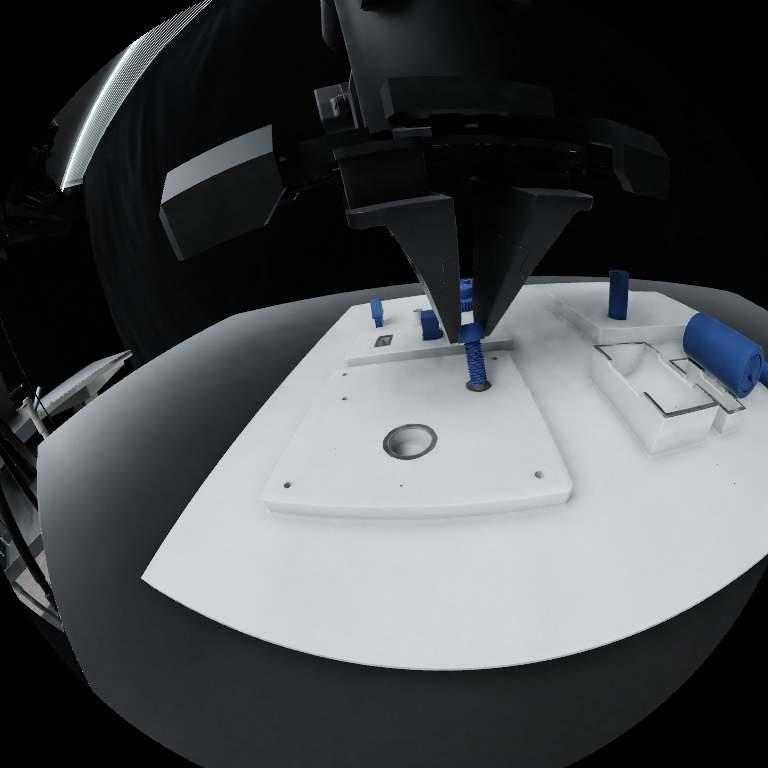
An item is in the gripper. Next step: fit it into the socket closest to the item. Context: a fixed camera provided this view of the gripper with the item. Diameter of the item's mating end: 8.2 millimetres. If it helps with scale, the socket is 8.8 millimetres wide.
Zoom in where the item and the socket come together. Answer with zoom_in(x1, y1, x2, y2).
zoom_in(420, 310, 530, 420)
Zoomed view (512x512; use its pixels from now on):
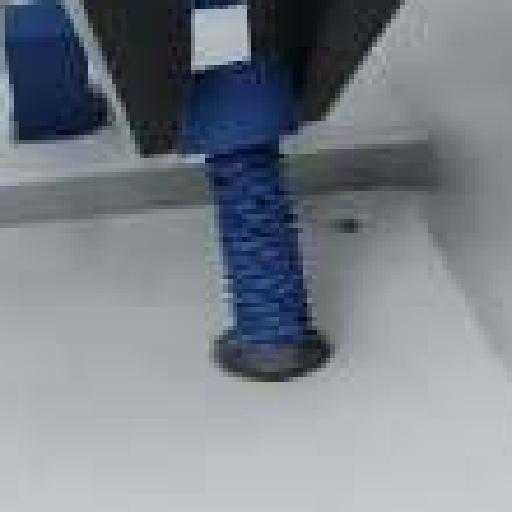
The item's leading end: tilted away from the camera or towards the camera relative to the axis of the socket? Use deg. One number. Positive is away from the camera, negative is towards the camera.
-17
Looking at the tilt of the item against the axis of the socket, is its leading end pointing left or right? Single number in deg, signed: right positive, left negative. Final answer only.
7
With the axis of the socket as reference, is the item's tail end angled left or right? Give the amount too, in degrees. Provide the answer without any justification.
left, 7°
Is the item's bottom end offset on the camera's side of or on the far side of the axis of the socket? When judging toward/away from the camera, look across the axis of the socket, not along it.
camera's side
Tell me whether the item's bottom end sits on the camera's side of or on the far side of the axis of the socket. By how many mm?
camera's side, 4.6 mm
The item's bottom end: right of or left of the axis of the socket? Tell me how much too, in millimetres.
right, 0.5 mm
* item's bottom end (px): [274, 340]
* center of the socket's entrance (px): [270, 350]
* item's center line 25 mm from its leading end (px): [228, 97]
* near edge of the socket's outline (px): [271, 372]
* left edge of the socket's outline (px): [229, 352]
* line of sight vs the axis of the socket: 60°
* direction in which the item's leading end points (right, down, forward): [0.23, 0.96, 0.16]
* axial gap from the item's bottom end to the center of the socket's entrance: 3.8 mm
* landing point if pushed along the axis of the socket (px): [276, 372]
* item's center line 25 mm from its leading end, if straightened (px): [261, 109]
